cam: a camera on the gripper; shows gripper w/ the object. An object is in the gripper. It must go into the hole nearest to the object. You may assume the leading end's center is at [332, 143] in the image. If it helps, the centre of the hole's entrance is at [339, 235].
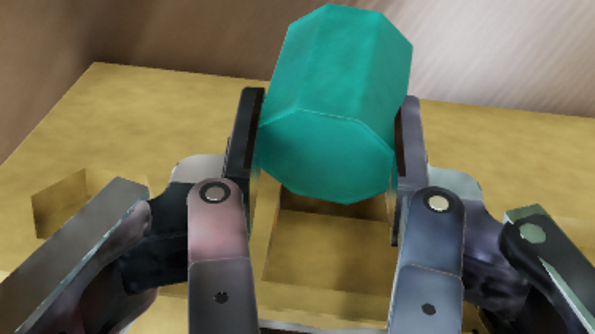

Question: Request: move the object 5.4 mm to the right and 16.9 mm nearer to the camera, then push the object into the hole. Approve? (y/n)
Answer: No. Tilt the object's rear end 20° further from the camera, pivoting on its leading end. Roll it 5° anticlockwise, as seen from its rear end. Then make that move, and slide it straight in.

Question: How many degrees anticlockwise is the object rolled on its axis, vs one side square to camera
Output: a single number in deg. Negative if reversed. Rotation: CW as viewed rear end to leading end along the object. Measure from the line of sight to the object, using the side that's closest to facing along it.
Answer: -4

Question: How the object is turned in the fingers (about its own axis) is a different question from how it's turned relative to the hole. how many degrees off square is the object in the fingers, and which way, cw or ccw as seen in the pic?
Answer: 8° cw

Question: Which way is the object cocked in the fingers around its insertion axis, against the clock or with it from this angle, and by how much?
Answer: With the clock, 8°

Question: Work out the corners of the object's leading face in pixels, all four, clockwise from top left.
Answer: [315, 88], [371, 99], [352, 206], [288, 193]

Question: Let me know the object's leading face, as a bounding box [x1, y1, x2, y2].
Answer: [288, 88, 371, 206]

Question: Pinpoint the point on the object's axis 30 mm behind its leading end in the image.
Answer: [341, 75]

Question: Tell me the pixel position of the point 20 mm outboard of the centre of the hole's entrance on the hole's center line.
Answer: [346, 179]

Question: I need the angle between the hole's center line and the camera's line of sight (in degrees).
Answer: 50°

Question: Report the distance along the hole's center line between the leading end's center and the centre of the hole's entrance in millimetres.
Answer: 20.4 mm

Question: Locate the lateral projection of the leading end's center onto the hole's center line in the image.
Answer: [347, 177]

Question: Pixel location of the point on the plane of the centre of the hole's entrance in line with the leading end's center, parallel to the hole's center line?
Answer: [326, 197]

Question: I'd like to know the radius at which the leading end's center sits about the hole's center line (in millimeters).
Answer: 17.7 mm
